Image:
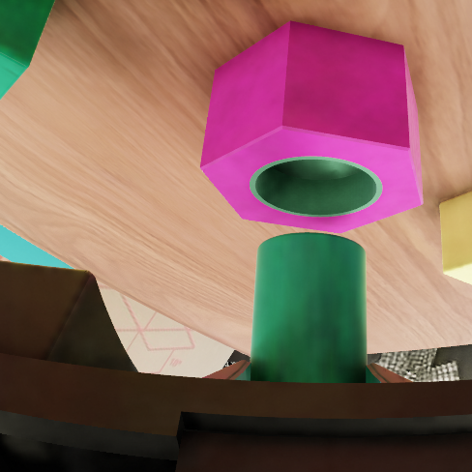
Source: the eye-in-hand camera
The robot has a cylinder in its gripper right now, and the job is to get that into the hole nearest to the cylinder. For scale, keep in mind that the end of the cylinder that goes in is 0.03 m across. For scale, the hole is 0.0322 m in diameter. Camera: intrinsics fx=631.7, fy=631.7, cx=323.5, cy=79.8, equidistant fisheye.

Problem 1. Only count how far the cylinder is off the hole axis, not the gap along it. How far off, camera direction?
14.1 mm too far from the camera.
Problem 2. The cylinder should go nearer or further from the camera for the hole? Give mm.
Nearer, 14.1 mm.
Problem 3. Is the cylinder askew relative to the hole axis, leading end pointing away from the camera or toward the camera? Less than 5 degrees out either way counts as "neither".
neither
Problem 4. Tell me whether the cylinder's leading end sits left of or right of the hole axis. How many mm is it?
0.5 mm left
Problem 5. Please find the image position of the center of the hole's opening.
(315, 189)
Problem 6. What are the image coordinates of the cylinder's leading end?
(311, 251)
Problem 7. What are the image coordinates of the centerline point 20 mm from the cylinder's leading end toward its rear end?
(309, 321)
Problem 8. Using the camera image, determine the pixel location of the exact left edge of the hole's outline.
(254, 186)
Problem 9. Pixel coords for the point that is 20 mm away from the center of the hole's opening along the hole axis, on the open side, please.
(313, 260)
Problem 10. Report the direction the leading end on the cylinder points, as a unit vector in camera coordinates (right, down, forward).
[0.02, -0.81, 0.59]
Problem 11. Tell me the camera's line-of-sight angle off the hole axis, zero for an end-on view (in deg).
63
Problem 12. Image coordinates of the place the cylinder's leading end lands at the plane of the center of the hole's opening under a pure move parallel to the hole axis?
(313, 211)
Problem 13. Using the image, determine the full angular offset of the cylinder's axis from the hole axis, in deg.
1
